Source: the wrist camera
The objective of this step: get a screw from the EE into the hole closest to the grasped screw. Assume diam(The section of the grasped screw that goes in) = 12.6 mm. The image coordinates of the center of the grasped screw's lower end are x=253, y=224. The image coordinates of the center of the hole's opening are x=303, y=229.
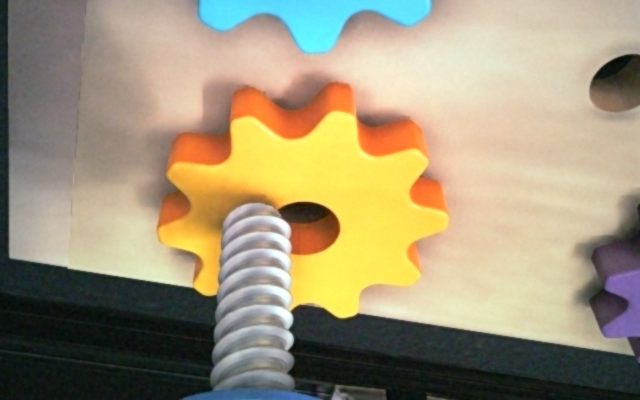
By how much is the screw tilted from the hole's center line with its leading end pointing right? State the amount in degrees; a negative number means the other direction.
-1
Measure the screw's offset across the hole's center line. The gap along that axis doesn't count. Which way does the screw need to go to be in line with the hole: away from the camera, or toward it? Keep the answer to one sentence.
It needs to go away from the camera.
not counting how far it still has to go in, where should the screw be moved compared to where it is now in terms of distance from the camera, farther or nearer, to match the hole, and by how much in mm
farther, 2.7 mm
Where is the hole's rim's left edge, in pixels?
x=266, y=229
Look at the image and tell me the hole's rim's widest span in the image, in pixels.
72
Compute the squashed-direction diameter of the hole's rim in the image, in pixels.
53
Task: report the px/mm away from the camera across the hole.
4.0
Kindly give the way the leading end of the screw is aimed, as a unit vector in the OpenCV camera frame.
[-0.05, -0.65, 0.76]
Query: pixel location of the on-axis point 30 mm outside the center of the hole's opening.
x=306, y=362
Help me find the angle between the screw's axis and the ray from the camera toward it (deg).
43
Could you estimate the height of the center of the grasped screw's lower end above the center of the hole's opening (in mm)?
1.8
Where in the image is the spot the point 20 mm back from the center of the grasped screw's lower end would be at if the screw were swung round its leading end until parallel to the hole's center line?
x=248, y=309
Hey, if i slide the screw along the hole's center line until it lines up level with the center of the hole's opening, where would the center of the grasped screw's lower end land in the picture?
x=253, y=218
